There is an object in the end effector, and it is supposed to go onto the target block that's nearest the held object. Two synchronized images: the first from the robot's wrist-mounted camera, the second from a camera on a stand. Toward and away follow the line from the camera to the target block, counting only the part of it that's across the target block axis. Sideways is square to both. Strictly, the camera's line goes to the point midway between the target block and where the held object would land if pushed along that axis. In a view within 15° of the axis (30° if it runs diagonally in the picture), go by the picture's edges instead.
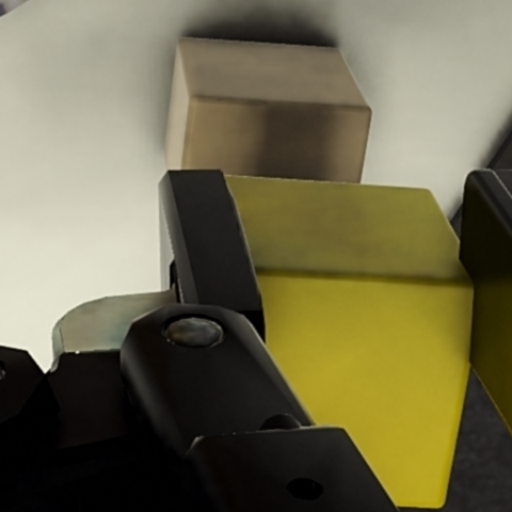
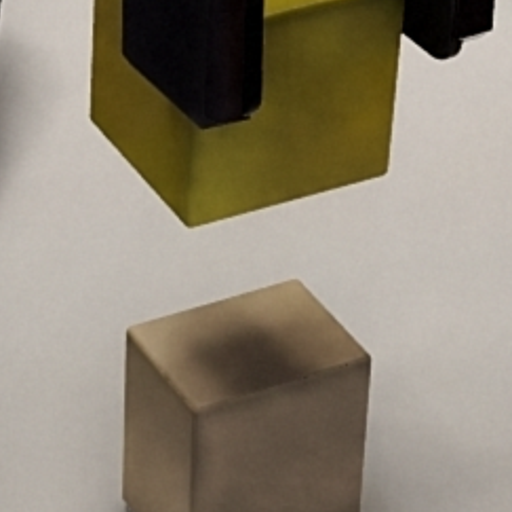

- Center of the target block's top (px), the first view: [272, 172]
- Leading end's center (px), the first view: [302, 282]
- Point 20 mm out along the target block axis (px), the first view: [296, 230]
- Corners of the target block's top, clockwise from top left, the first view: [189, 95], [375, 108], [353, 245], [172, 234]
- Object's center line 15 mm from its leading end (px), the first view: [323, 337]
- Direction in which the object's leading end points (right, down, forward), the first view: [-0.02, -0.31, 0.95]
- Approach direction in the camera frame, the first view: [-0.03, -0.33, 0.94]
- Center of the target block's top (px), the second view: [248, 340]
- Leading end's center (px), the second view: [237, 148]
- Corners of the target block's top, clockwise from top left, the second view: [121, 324], [298, 274], [376, 355], [195, 410]
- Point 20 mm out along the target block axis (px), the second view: [250, 214]
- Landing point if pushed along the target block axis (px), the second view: [235, 325]
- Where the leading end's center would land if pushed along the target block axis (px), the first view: [268, 196]

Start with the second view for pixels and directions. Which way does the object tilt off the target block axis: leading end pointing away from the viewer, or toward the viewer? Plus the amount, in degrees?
1° away

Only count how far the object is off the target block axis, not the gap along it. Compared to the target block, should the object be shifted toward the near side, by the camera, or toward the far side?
Toward the near side, 3.5 mm.

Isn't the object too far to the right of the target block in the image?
No

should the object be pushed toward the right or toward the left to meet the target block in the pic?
toward the right

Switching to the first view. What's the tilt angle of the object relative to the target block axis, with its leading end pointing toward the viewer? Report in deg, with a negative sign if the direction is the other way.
-1

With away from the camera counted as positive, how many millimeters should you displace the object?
-3.4 mm

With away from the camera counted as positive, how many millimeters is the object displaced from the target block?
3.4 mm
